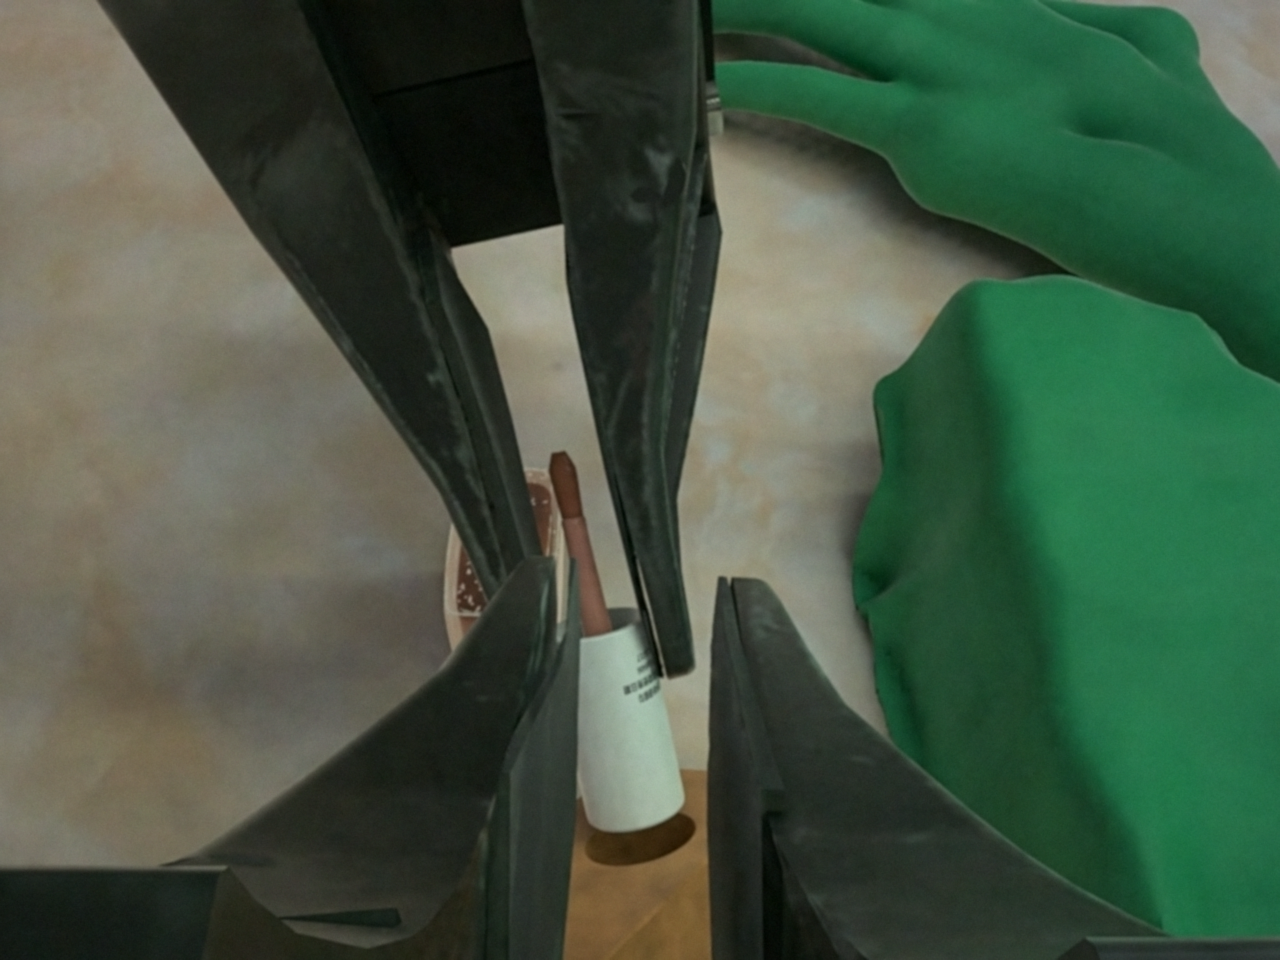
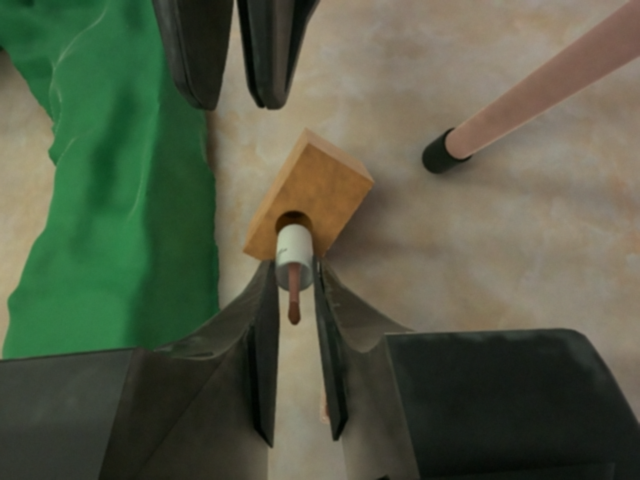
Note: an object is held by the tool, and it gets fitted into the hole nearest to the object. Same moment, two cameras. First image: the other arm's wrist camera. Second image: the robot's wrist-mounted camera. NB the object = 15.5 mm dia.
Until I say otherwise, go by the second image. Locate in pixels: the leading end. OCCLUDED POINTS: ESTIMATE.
[294, 238]
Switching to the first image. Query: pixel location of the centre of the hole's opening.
[640, 837]
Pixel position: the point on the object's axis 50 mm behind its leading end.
[569, 504]
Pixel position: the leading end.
[636, 811]
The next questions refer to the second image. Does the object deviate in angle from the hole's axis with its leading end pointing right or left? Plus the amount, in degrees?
right, 1 degree
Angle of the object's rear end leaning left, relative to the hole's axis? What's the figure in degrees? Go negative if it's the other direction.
+1
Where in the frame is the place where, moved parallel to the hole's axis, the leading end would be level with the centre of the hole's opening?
[294, 236]
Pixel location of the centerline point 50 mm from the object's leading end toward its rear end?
[294, 307]
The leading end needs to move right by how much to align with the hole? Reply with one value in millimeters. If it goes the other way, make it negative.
-0.3
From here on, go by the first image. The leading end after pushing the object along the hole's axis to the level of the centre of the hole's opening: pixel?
[639, 824]
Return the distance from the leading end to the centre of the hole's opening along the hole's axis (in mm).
2.2 mm
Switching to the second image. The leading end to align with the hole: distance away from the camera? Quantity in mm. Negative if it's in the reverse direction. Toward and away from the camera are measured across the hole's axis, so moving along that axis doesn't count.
-4.6
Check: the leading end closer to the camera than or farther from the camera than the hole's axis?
farther
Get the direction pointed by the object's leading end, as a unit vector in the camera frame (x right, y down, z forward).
[-0.06, -0.47, 0.88]
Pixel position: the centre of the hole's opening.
[294, 227]
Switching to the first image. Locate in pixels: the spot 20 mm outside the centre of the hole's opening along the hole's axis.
[612, 716]
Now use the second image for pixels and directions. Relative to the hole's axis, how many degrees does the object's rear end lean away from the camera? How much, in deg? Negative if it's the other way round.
+1
